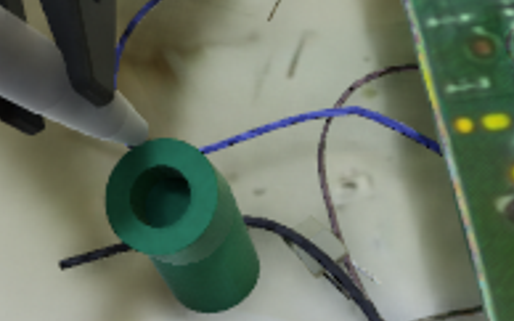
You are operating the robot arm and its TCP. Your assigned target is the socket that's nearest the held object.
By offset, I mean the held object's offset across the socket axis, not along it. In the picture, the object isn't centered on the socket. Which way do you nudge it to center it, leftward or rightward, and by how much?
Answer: Rightward, 4.2 mm
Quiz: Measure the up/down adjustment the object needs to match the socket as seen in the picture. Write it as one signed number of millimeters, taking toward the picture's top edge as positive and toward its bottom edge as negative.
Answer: -13.4 mm
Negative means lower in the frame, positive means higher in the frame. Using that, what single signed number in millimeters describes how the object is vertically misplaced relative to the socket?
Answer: +13.4 mm
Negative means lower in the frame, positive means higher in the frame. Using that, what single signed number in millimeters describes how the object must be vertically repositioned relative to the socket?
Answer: -13.4 mm
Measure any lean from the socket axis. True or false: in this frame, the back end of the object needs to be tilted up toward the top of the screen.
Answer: True
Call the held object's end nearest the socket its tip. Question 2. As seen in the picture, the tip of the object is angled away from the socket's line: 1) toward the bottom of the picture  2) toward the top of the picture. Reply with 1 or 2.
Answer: 2
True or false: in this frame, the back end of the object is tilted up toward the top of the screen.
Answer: False
